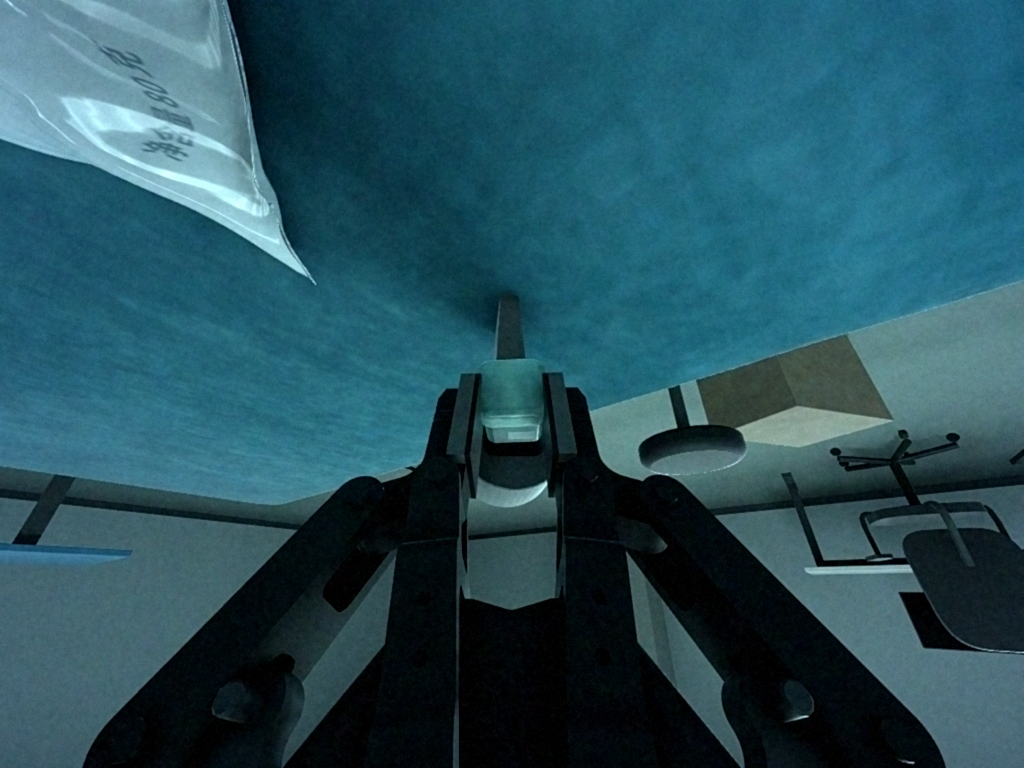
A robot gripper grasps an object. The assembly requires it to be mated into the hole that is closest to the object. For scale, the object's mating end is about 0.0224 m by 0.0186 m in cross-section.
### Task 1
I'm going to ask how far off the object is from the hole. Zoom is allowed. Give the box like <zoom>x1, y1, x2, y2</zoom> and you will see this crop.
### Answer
<zoom>450, 360, 580, 490</zoom>
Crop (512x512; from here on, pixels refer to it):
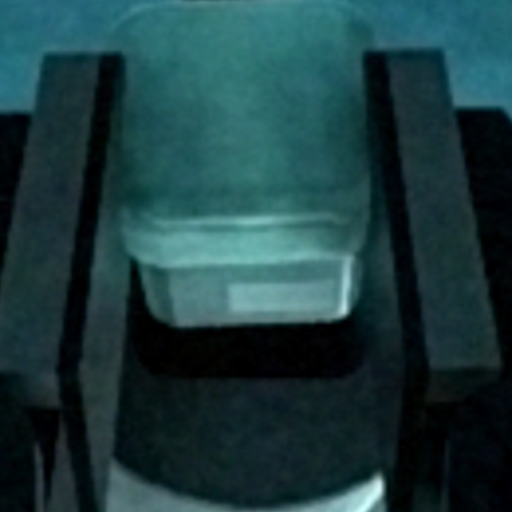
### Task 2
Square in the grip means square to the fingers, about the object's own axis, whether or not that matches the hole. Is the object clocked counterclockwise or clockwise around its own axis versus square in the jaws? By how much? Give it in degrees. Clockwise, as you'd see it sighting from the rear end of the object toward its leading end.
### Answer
counterclockwise, 1.7°
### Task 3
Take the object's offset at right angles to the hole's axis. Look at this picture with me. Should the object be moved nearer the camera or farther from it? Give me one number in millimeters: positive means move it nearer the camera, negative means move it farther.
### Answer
+2.3 mm
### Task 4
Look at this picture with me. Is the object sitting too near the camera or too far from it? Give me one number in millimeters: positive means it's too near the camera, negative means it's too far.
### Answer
-2.3 mm
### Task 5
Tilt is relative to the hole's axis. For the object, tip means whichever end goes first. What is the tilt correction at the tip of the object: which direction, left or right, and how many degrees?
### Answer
Left, 8.2°
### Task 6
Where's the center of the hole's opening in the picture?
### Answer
(250, 282)
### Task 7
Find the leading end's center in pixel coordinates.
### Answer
(251, 245)
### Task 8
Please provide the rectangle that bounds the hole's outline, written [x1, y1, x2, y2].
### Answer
[132, 189, 370, 379]
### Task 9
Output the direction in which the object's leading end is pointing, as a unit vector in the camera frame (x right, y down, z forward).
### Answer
[0.03, 0.50, 0.87]
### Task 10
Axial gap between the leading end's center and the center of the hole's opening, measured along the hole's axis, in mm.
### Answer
4.4 mm
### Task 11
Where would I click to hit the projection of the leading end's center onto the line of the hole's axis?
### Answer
(254, 266)
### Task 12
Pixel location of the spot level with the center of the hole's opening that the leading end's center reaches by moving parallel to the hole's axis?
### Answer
(246, 261)
